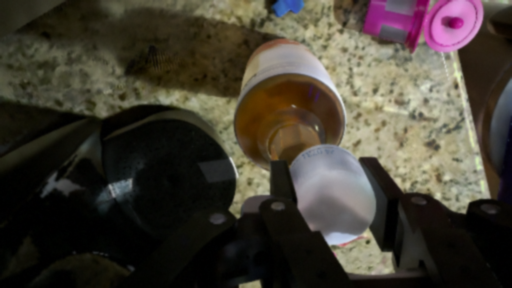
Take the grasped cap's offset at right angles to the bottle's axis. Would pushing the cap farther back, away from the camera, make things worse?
No

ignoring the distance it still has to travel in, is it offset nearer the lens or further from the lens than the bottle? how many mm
nearer the lens, 1.9 mm

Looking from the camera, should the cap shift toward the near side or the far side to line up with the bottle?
Far side

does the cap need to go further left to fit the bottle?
yes
